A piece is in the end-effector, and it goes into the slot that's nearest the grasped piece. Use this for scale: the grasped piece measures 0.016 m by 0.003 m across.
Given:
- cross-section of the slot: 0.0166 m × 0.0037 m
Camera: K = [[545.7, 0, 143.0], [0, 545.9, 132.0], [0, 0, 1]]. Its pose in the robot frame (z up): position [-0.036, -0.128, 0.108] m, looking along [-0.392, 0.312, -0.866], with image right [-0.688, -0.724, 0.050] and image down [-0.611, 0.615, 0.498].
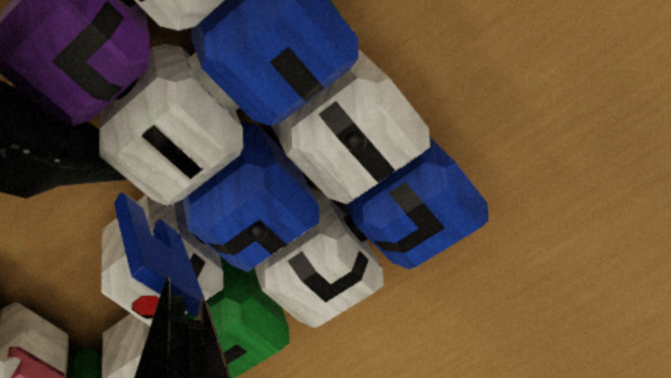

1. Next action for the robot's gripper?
Swing the piece's rear end 8 degrees left, pivoting on its leading end. Move the piece 0.007 m right. Then guide it straight in.

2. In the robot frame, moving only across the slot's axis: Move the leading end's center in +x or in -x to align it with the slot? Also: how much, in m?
-x, 0.004 m

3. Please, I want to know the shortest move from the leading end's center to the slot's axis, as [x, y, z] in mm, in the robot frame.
[-4.4, -5.9, 0.0]

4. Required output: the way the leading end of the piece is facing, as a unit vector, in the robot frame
[0.08, 0.12, -0.99]

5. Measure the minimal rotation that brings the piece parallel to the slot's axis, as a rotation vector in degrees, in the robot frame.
[-7, 4, 0]
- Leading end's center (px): (145, 211)
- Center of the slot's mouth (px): (172, 154)
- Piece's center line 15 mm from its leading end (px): (161, 262)
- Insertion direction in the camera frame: [-0.05, -0.50, 0.87]

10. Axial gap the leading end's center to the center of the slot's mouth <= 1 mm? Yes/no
No
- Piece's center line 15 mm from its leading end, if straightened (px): (149, 265)
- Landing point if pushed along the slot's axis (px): (140, 158)
